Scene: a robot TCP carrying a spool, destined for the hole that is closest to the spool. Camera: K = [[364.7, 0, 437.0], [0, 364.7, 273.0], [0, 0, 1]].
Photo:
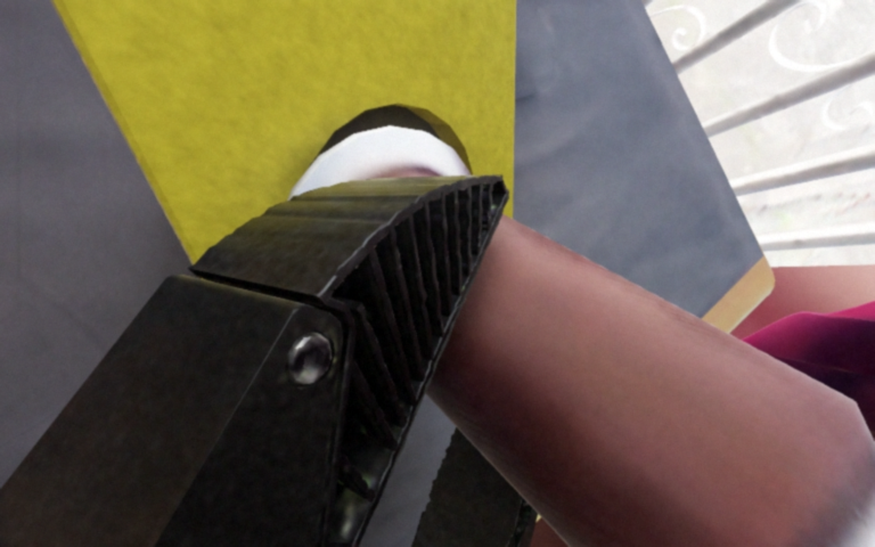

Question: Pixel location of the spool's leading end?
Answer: [388, 240]
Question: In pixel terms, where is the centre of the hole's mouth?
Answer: [400, 220]
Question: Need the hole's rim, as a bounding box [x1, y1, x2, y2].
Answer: [296, 103, 474, 315]
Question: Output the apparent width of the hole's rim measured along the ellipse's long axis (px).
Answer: 216 px
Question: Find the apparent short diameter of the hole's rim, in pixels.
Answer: 171 px
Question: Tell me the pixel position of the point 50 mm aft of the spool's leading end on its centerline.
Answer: [482, 312]
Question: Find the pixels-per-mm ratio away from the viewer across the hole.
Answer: 2.0
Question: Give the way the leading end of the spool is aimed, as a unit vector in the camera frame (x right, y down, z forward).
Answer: [-0.59, -0.45, 0.67]
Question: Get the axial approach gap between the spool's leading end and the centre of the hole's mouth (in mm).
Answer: 7.0 mm
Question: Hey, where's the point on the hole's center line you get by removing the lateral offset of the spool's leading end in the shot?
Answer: [411, 225]
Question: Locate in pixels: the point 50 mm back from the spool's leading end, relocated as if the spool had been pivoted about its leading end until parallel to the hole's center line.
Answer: [494, 294]
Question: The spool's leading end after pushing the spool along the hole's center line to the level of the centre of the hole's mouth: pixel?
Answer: [378, 235]
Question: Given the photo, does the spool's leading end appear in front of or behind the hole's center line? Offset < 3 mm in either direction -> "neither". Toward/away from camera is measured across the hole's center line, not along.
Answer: in front
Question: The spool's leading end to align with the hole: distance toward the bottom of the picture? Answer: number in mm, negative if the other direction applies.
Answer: -8.8
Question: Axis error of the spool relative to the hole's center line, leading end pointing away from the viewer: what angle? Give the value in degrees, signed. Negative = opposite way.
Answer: 1
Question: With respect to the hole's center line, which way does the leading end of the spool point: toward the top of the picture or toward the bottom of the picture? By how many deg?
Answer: up, 7 degrees
